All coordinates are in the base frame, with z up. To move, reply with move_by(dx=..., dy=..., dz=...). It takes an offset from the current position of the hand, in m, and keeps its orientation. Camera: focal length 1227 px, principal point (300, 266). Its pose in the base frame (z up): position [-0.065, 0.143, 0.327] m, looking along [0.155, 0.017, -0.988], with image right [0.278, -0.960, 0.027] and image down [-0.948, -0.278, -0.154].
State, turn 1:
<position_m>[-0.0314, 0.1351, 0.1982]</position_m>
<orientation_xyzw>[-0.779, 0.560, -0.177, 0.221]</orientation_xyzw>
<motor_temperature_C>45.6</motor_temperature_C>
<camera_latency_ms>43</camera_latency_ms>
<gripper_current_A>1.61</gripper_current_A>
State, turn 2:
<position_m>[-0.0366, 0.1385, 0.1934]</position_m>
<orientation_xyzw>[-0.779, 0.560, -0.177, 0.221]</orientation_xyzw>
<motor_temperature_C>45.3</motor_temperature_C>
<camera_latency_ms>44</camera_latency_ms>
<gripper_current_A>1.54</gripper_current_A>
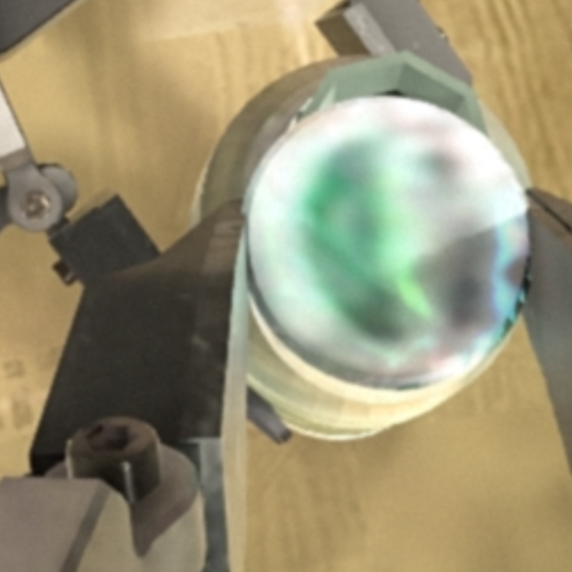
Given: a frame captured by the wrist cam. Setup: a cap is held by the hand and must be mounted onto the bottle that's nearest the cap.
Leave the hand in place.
move_by(dx=0.0000, dy=0.0000, dz=0.0000)

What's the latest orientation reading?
[-0.779, 0.560, -0.177, 0.221]

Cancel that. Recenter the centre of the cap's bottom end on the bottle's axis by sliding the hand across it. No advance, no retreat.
move_by(dx=0.0160, dy=0.0018, dz=0.0000)
